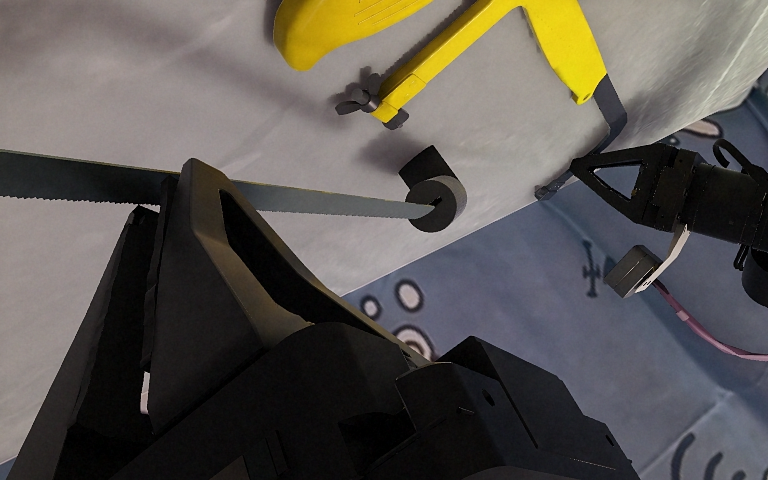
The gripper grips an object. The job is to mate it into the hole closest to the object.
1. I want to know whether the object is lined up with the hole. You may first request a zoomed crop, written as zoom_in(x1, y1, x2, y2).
zoom_in(380, 170, 480, 270)
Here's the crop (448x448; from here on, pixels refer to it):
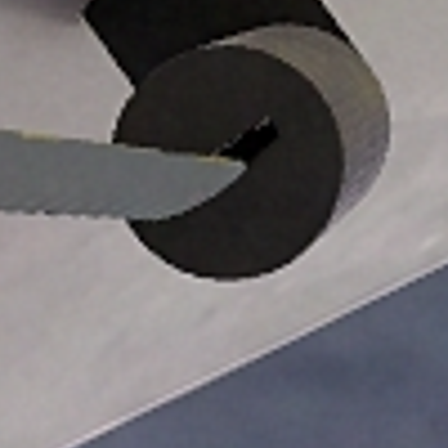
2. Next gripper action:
Tilt the object's tail end 8° right and 7° down in the image, pivoting on its leading end. Move the object 2.8 mm left. Then push it straight in.
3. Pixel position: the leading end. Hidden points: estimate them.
(212, 192)
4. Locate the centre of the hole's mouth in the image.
(225, 164)
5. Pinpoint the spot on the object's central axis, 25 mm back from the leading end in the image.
(141, 186)
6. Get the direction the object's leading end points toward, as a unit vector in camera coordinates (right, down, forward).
[0.35, -0.01, 0.94]
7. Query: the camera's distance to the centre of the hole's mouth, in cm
38.6 cm
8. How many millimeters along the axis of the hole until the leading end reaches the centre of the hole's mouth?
Hard to tell from nearly end-on: about 0 to 34 mm. A look from the side would settle it.
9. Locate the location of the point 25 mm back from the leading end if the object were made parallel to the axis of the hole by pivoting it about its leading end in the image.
(176, 215)
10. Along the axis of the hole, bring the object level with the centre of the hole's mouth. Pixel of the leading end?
(249, 169)
